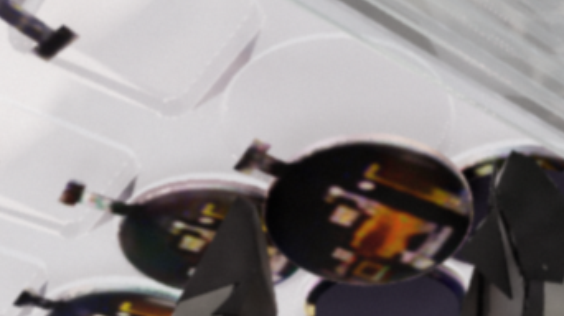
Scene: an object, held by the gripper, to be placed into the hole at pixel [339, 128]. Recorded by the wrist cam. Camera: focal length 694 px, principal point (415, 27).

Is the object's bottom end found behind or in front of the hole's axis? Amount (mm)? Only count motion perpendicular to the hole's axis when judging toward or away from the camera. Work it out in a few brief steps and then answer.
Leading end at (369, 208), hole at (339, 128)
Gap along the axis ≈ 6.6 mm
Pushed straight in, it lands at (369, 184)
Its miss has a component of 56.4 px away from the viewer
Scale that way ≈ 3.01 px/mm
Offset = 56.4 / 3.01 = 18.7 mm
So: Behind, 18.7 mm

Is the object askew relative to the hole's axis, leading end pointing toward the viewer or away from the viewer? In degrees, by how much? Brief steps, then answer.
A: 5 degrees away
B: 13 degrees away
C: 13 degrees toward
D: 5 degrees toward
If it were straight, the object would be seen about 53° from end-on
It's seen about 48° from end-on
Its tail end leans 53 - 48 = 5° toward the viewer, so its leading end points away from the viewer
So: A

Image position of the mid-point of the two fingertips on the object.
(368, 204)

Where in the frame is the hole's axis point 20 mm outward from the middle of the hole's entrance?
(335, 206)

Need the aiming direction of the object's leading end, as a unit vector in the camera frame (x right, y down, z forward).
[-0.04, -0.55, 0.84]

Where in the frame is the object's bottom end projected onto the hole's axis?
(338, 152)
